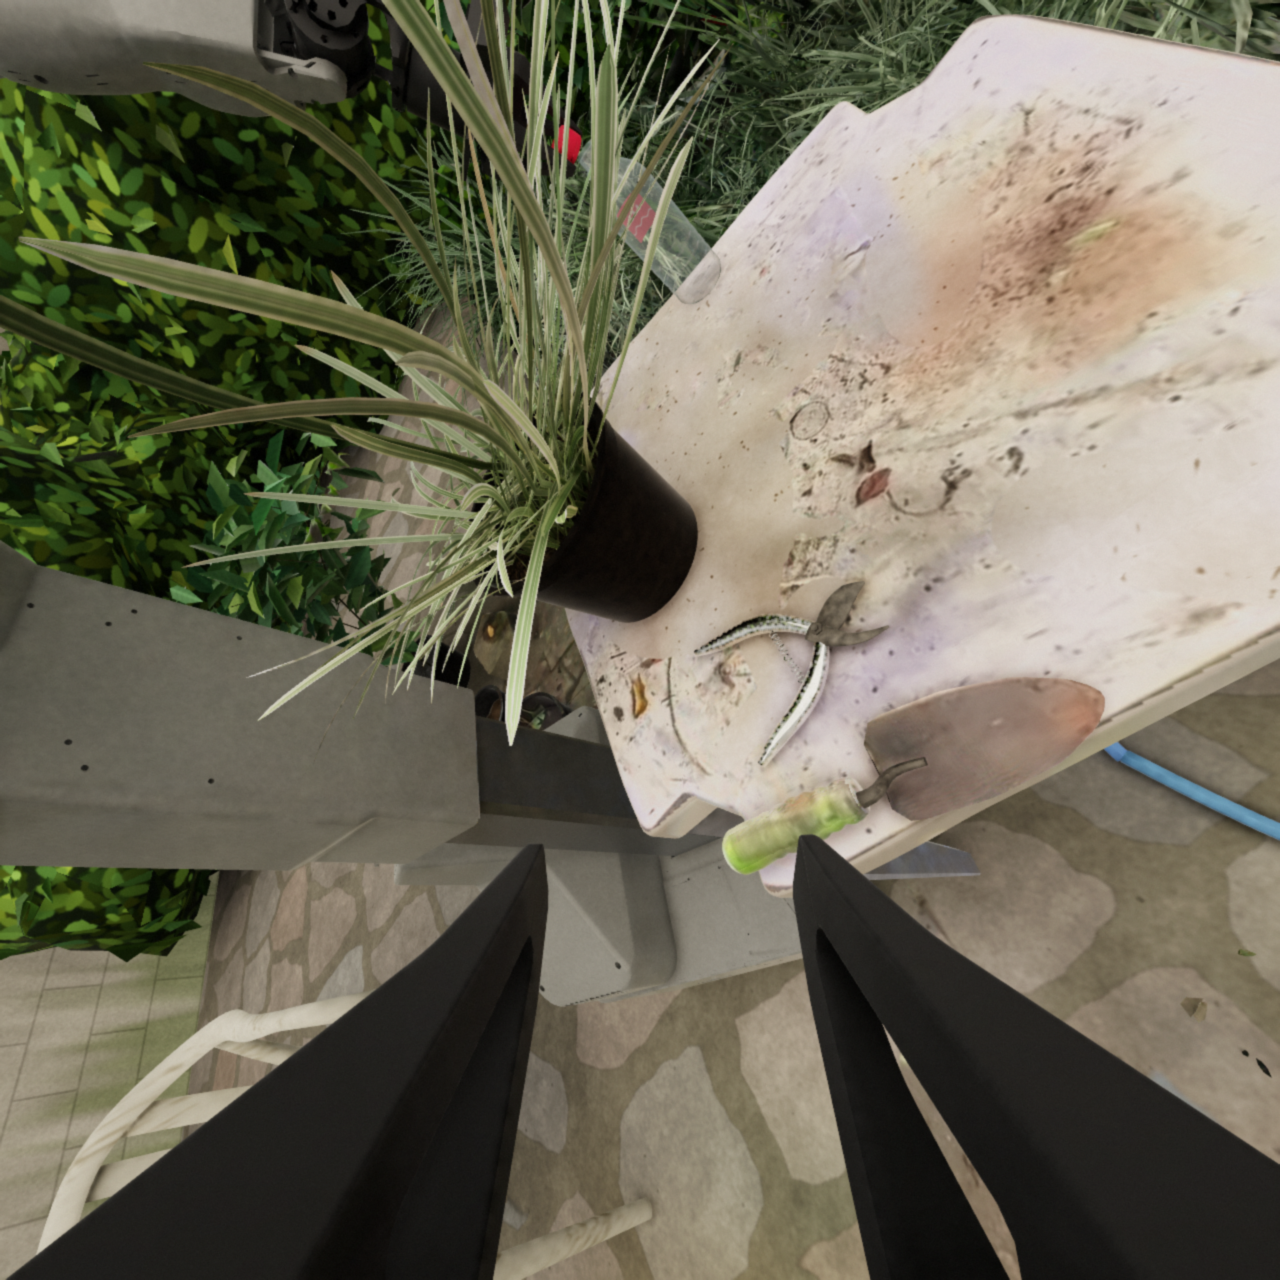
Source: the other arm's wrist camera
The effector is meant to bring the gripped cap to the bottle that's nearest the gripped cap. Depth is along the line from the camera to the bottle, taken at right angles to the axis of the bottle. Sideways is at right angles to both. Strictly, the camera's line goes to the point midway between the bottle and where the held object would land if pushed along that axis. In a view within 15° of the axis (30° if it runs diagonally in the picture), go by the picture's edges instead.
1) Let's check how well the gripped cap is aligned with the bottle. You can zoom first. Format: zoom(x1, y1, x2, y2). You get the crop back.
zoom(540, 110, 640, 210)
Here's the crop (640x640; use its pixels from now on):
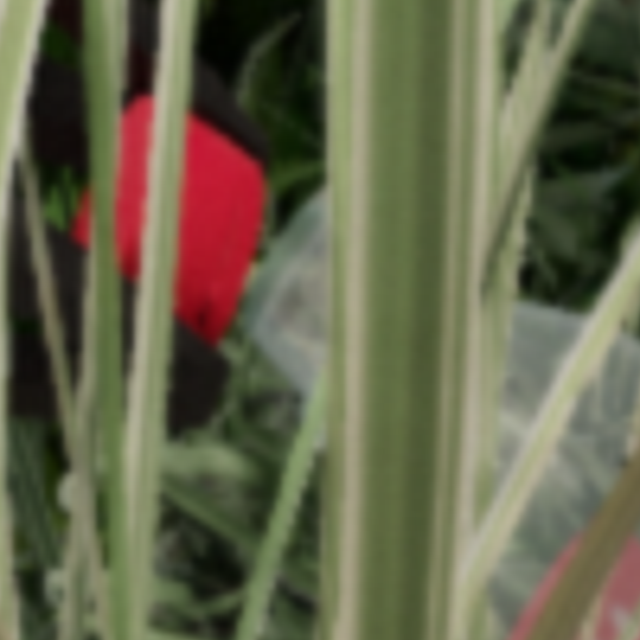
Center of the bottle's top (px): (297, 258)
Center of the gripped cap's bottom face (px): (210, 279)
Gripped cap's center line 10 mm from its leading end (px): (154, 239)
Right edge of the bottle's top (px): (349, 181)
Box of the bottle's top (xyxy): [242, 180, 353, 336]
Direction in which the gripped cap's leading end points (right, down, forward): [0.80, 0.14, 0.58]
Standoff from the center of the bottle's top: 10.0 mm
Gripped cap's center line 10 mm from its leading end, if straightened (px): (161, 224)
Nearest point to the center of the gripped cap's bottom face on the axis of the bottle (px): (249, 204)
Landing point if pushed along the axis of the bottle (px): (259, 332)
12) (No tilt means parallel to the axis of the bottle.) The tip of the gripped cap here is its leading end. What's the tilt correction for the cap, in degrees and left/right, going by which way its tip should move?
12.7° left
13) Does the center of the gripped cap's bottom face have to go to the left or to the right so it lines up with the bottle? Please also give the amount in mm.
Right, 10.9 mm
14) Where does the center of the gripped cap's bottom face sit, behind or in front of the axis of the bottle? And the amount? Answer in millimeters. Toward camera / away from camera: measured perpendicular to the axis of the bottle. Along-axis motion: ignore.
Unclear from this view: somewhere between 10.0 mm in front and 3.0 mm behind. A closer look or another angle would help.
